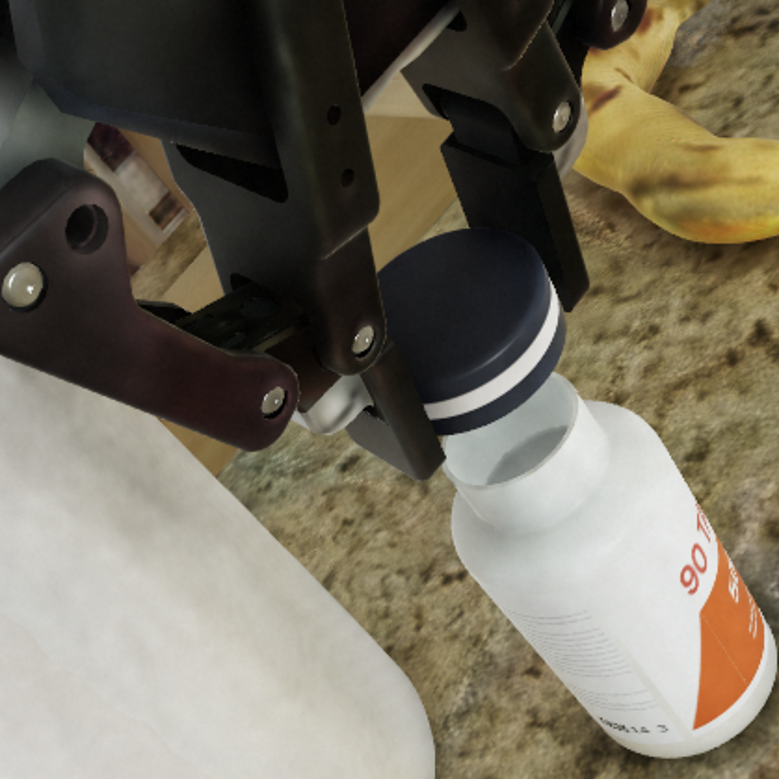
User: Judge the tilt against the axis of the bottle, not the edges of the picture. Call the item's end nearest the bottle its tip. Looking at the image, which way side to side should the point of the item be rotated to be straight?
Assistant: Right

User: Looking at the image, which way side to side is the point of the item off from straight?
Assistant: Left

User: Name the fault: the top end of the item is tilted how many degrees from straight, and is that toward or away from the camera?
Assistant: 6.7 degrees toward the camera

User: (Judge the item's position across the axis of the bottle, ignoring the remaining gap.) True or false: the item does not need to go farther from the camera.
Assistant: False

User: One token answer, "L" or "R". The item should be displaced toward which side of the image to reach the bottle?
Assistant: L

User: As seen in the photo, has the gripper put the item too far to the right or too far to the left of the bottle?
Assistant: It has put it too far to the right.

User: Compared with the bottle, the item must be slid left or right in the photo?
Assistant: Left
